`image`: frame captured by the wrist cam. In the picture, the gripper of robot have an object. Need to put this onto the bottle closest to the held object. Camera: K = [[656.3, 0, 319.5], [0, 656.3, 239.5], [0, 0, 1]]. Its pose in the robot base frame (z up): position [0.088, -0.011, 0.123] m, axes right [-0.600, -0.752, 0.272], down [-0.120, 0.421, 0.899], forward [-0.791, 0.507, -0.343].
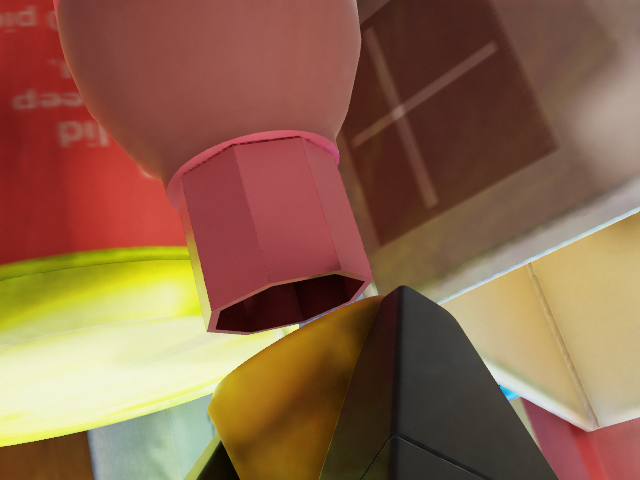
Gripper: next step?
Swing the object's rear end 13 degrees left and 3 degrees toward the camera, pivoting on its leading end. Move the object 3.6 mm away from the camera. Then guide it straight on.

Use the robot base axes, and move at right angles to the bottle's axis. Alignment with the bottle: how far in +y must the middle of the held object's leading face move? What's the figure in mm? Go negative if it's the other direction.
2.4

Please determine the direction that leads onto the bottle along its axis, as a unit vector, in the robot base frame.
[0.00, 0.00, -1.00]

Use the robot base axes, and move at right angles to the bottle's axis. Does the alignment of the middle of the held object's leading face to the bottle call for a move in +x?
no

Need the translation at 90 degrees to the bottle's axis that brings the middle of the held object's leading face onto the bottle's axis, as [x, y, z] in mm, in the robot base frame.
[-2.7, 2.4, 0.0]

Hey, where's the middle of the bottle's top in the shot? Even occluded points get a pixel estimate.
(289, 305)

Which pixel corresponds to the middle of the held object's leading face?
(302, 345)

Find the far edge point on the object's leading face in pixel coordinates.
(305, 360)

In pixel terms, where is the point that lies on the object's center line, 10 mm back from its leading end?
(334, 404)

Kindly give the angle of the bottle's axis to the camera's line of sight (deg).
75 degrees

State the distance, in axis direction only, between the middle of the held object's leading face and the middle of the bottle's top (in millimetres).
7.7 mm

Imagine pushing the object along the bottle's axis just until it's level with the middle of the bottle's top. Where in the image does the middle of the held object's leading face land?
(290, 299)

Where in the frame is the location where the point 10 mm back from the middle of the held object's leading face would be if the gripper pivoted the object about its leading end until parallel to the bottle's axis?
(320, 409)
